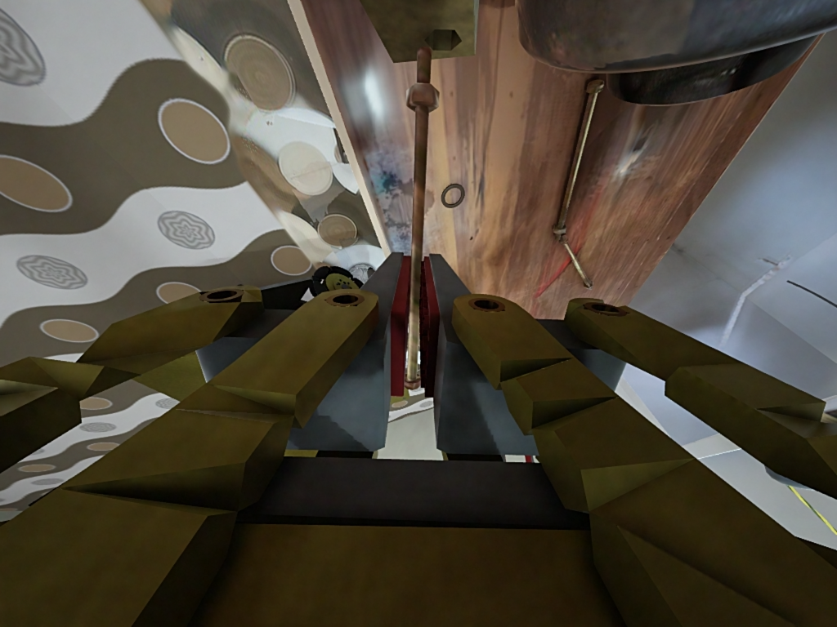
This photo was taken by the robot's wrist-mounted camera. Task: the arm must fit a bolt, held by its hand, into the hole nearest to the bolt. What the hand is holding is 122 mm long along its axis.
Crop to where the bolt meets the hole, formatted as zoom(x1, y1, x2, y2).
zoom(330, 0, 540, 210)
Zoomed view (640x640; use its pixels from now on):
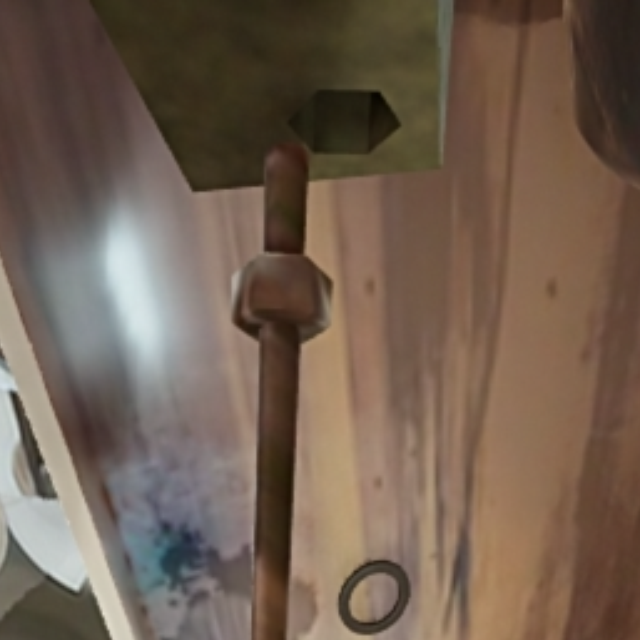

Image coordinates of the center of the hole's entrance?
[344, 123]

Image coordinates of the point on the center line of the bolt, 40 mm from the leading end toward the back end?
[270, 582]

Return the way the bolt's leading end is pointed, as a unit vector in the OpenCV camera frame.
[0.04, -0.95, -0.32]

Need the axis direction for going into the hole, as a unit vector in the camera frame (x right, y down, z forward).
[0.02, -0.95, -0.33]

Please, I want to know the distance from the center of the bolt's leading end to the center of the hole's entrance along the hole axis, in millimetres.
3 mm

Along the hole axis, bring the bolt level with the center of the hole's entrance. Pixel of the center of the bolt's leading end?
[287, 121]

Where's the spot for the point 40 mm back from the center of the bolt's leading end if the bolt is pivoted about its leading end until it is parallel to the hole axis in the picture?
[277, 582]

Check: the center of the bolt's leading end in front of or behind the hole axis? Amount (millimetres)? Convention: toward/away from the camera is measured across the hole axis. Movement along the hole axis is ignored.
0 mm

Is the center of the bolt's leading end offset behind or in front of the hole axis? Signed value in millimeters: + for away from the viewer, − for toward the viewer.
0

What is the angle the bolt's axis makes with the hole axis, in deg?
1°
